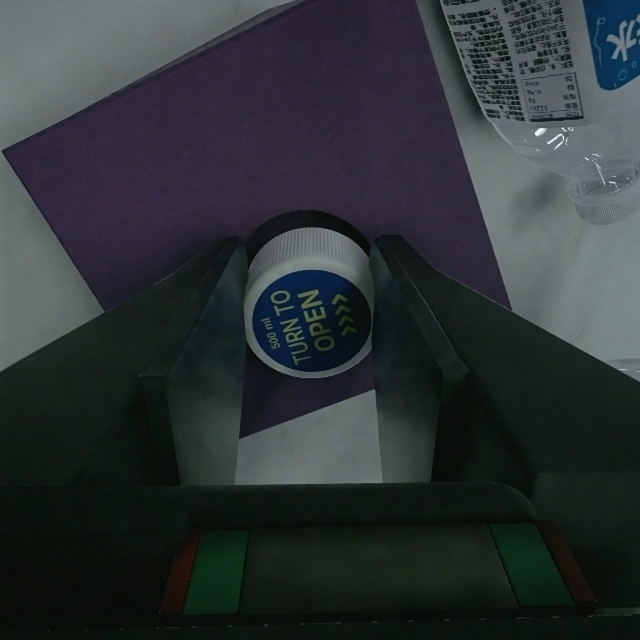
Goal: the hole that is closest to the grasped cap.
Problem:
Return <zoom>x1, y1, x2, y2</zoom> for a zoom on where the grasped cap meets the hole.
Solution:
<zoom>140, 90, 450, 400</zoom>
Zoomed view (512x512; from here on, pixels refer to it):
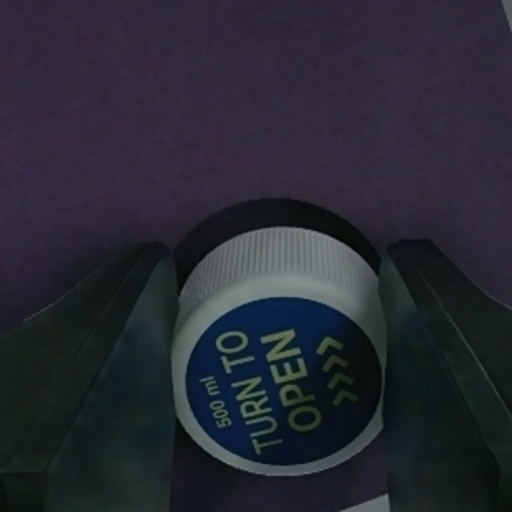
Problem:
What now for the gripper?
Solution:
Tilt the grasped cap's rear end 6° to the near side, pivoting on its leading end. Then slide it straight in.
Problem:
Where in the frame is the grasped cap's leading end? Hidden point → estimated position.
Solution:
[283, 327]
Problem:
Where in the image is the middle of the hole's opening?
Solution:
[275, 316]
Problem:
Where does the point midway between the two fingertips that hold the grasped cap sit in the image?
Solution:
[281, 337]
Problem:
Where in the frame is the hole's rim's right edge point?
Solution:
[393, 318]
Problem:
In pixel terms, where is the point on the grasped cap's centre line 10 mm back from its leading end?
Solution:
[283, 362]
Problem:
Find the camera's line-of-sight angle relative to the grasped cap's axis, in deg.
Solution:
27°
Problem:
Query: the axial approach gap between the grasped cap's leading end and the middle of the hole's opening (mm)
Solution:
4.1 mm
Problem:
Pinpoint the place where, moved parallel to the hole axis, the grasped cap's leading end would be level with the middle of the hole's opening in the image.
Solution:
[283, 317]
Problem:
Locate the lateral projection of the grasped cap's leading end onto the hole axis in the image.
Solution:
[274, 326]
